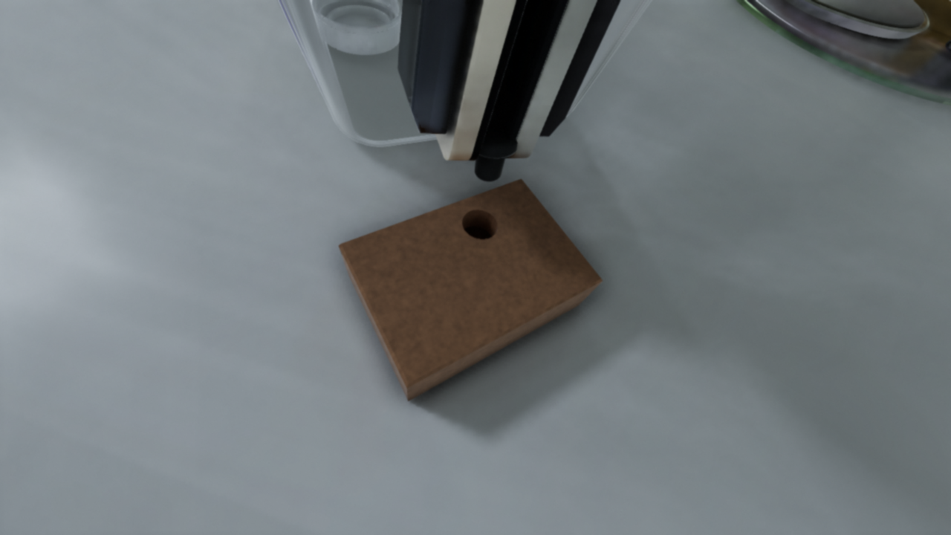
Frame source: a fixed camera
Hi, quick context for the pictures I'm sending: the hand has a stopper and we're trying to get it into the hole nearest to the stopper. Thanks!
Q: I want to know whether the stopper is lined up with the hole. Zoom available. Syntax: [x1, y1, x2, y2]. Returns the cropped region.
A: [370, 100, 530, 260]
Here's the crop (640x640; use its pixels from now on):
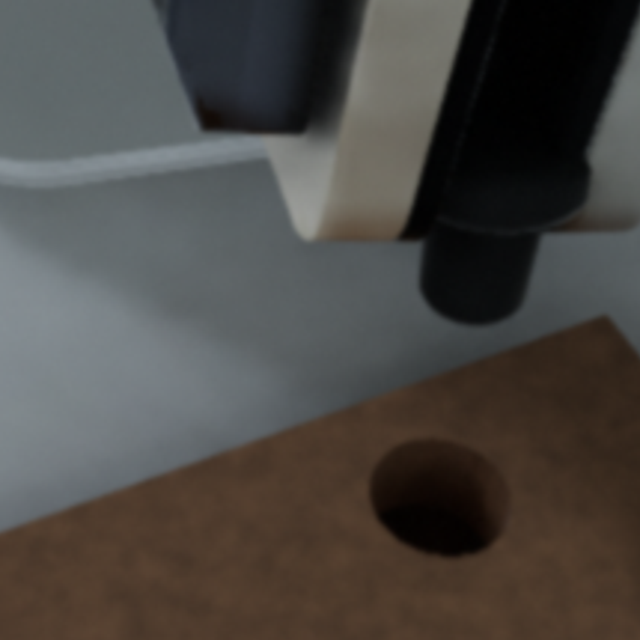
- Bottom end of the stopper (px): x=470, y=298
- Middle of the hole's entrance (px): x=441, y=495
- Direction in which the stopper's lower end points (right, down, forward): [-0.11, 0.60, 0.79]
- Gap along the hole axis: 1.18 cm
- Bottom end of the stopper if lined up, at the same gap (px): x=475, y=365
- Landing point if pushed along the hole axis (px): x=438, y=433
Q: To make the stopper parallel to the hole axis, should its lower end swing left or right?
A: Left
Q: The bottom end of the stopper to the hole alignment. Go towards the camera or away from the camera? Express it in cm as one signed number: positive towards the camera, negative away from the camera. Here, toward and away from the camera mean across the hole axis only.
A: 0.47
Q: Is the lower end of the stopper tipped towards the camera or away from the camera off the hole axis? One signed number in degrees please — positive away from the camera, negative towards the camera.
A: -6.8
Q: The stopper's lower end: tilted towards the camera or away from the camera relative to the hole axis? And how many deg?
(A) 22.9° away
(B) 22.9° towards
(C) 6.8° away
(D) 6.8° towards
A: D
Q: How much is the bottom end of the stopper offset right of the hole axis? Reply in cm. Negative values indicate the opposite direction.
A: -0.12
